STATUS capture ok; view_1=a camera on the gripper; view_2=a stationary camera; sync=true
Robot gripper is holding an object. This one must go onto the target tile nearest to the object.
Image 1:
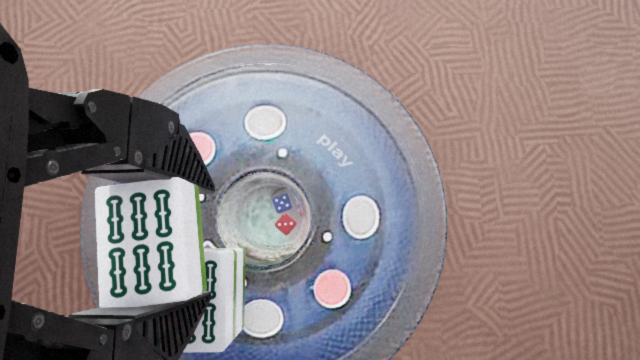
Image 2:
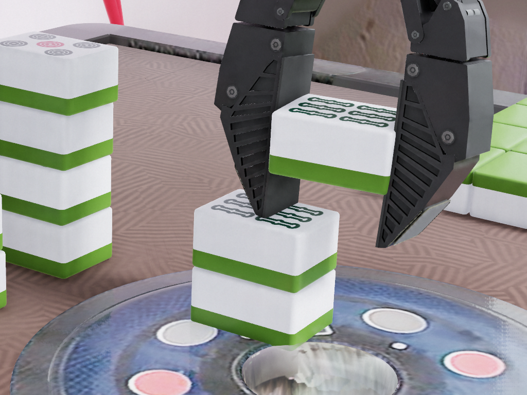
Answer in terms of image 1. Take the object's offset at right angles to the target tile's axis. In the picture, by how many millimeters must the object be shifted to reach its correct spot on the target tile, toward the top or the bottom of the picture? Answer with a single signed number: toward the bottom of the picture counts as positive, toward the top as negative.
+30 mm
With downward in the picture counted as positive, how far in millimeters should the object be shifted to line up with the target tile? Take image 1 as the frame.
+30 mm
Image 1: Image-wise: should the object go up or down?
Down
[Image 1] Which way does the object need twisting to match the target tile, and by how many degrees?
Clockwise, 7°
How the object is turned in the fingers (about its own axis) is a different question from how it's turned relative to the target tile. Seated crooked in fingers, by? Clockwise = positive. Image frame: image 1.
-7°
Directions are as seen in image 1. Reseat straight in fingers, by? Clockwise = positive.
+7°
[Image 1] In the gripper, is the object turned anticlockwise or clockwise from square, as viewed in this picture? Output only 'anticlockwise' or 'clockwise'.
anticlockwise
